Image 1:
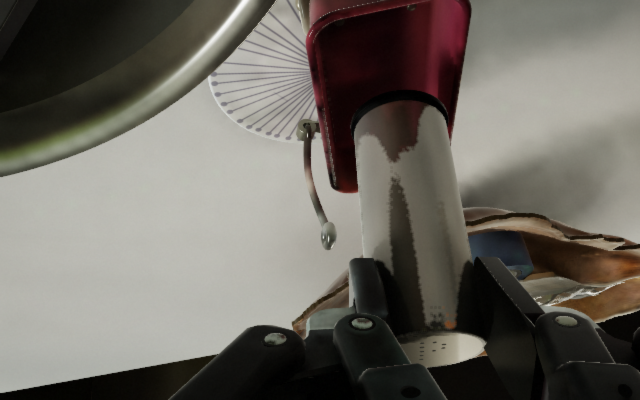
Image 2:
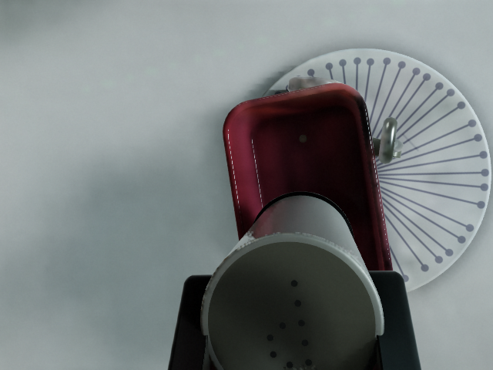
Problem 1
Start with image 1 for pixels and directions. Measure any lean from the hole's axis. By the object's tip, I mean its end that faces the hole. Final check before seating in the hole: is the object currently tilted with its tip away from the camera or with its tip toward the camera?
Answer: It is tilted with its tip 5° away from the camera.

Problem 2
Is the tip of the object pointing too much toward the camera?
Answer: No

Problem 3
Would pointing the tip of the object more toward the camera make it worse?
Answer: No

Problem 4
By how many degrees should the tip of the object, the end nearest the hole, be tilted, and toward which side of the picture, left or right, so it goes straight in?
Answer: 7° to the left

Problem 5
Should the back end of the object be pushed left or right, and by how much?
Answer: Right, 7°

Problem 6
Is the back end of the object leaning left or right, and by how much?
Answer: Left, 7°

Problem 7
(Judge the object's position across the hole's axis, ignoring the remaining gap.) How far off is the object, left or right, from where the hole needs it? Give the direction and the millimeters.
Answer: 2.2 mm right
